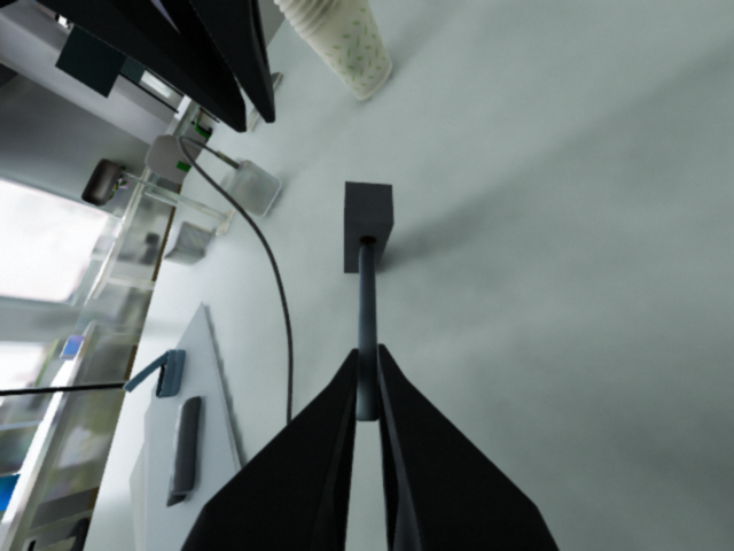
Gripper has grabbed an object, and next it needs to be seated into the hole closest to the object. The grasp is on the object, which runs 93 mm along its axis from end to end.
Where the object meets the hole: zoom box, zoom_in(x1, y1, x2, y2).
zoom_in(300, 230, 420, 350)
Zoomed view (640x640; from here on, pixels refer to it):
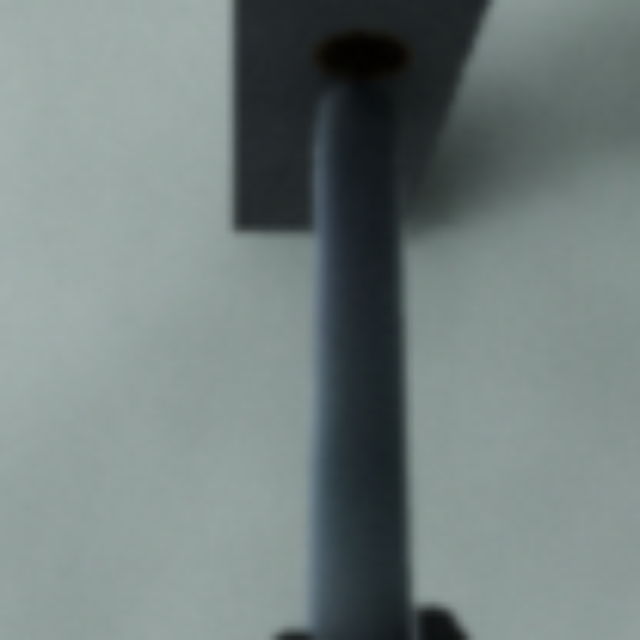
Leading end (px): [358, 103]
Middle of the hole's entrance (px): [362, 56]
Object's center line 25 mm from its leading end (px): [358, 277]
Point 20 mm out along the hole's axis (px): [363, 217]
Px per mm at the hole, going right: 8.8
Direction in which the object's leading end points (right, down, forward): [0.00, -0.83, 0.56]
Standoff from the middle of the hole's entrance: 1.7 mm
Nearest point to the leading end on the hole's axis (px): [362, 69]
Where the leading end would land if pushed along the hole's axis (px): [358, 90]
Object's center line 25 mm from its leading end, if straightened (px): [359, 299]
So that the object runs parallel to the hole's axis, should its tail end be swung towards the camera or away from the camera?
Away
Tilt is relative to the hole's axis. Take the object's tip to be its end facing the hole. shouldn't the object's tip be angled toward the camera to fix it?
yes
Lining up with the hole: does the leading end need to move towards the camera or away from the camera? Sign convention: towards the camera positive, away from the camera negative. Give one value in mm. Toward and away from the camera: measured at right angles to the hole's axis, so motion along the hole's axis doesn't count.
8.5
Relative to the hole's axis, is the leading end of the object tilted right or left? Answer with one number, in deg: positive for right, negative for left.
0
